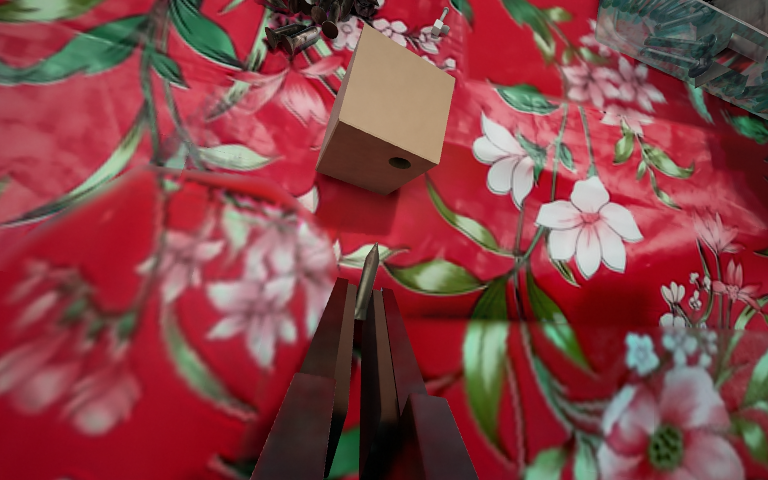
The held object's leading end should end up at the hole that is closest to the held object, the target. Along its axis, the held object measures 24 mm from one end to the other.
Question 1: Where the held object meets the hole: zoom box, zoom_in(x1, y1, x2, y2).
zoom_in(300, 120, 560, 380)
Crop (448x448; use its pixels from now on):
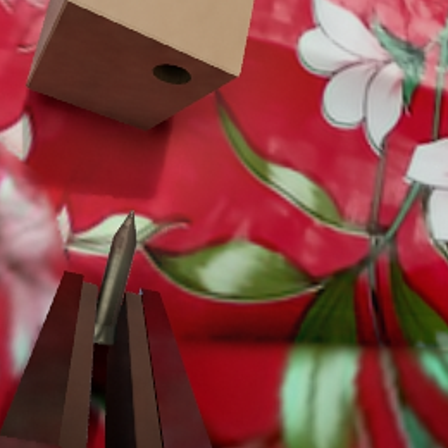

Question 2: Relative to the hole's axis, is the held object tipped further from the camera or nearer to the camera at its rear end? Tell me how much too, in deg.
further, 13°

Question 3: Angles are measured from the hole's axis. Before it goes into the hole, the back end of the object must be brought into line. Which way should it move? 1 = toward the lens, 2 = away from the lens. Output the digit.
1

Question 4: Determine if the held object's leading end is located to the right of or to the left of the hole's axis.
left

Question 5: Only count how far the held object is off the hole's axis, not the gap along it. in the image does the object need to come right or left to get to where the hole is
right
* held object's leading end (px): x=132, y=210
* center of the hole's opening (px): x=171, y=74
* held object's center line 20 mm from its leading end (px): x=106, y=314
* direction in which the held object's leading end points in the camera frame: [0.25, -0.97, -0.05]
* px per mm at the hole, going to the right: 5.2

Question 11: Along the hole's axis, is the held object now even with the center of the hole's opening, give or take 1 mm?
no
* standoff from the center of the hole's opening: 27.6 mm
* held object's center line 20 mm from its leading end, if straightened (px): x=108, y=320
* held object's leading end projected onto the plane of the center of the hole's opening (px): x=163, y=73
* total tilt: 13°
